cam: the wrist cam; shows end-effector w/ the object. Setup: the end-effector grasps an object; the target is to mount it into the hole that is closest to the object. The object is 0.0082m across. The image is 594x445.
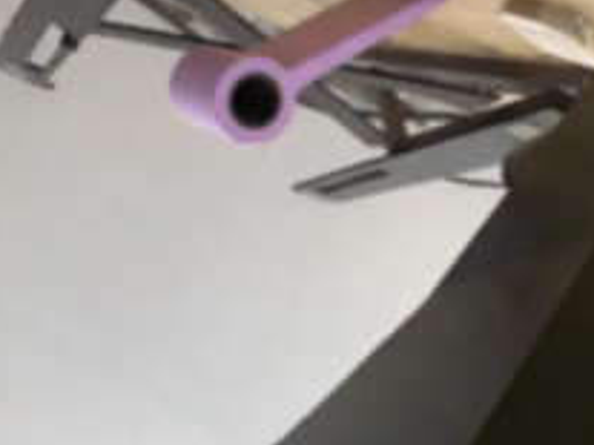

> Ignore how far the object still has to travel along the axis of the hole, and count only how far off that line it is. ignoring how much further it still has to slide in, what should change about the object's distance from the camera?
make it farther
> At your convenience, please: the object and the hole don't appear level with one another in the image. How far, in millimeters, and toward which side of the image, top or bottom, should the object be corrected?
Toward the bottom, 1.8 mm
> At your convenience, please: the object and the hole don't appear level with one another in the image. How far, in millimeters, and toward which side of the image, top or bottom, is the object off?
Toward the top, 1.8 mm
